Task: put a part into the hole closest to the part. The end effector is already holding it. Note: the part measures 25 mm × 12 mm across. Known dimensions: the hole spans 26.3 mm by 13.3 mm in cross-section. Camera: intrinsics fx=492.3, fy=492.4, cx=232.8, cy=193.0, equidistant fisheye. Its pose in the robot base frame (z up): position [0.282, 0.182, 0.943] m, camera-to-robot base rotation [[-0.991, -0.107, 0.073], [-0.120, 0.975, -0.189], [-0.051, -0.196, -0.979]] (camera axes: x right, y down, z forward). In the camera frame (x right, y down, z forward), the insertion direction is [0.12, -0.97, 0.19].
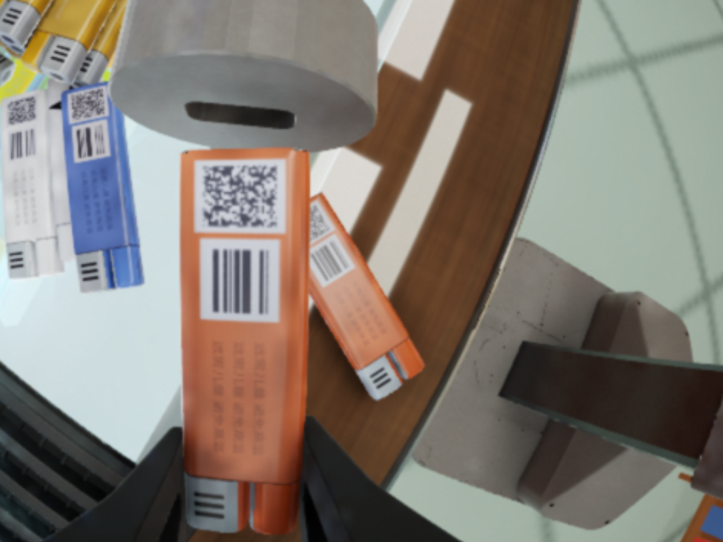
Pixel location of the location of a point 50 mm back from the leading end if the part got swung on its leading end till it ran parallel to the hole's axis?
[213, 409]
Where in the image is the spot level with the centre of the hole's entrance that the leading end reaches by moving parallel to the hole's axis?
[252, 87]
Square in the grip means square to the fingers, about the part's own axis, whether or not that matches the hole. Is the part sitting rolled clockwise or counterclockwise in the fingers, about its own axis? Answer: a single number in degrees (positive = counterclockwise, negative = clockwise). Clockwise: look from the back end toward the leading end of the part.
10
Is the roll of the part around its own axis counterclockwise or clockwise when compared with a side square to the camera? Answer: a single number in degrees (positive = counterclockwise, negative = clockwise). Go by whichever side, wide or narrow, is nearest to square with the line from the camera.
10
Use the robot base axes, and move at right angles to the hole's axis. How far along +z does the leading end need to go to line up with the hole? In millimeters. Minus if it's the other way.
-17.5
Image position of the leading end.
[245, 151]
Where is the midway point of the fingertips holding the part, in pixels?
[242, 441]
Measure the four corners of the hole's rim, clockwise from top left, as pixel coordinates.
[182, 100], [297, 111], [293, 130], [189, 119]
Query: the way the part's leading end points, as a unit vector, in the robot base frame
[0.11, -0.98, 0.17]
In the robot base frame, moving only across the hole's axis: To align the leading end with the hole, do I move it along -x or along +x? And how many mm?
+x, 3.2 mm
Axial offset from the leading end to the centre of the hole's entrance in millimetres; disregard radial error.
13.7 mm
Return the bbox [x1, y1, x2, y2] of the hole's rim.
[182, 100, 297, 130]
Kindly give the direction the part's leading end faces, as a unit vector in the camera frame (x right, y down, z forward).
[0.00, -1.00, 0.03]
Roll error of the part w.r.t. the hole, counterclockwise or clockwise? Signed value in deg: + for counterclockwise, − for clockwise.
8
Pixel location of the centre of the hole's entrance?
[240, 115]
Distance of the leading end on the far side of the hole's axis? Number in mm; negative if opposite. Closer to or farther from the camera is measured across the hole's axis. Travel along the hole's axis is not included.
-17.7
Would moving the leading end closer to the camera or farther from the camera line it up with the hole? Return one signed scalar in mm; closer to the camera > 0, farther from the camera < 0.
-17.7
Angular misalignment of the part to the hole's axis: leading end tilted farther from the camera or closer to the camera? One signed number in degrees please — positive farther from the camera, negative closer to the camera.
-9
